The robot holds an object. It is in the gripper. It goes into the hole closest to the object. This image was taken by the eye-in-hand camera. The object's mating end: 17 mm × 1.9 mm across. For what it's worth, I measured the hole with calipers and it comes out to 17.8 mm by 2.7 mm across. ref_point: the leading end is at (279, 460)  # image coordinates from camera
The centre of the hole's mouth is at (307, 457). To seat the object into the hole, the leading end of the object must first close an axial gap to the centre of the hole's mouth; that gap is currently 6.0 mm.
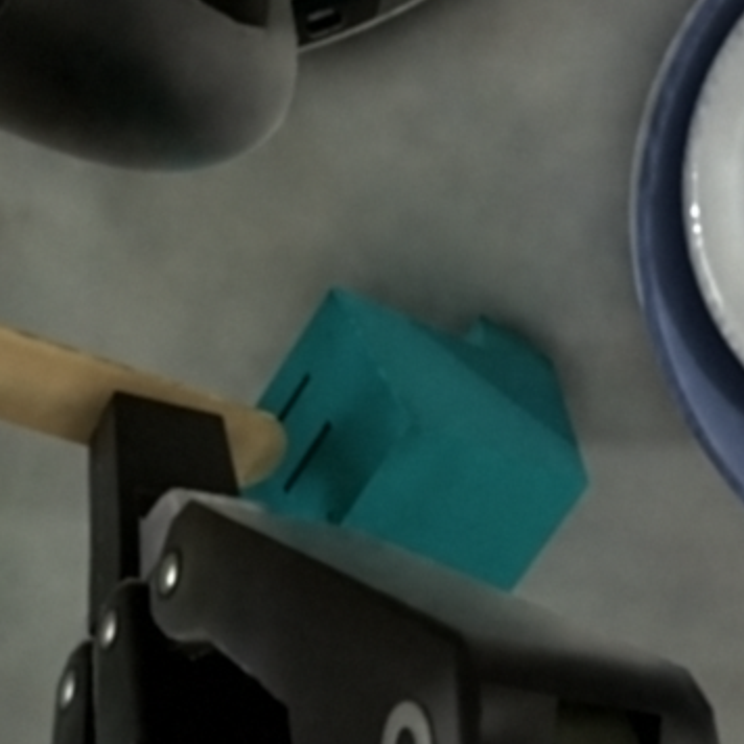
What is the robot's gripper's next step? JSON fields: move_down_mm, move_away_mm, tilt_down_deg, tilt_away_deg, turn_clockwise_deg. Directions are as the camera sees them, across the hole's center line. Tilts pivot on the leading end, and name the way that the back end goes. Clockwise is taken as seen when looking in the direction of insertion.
{"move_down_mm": -2.1, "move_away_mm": -0.3, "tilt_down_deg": 1, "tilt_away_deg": 1, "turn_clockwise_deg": 2}
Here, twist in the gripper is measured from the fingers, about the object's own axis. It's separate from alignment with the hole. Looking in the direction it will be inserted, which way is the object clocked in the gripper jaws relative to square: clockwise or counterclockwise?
Counterclockwise
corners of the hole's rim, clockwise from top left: (328, 418), (332, 427), (286, 496), (283, 486)
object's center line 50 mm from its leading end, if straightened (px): (40, 390)
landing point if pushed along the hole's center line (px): (303, 467)
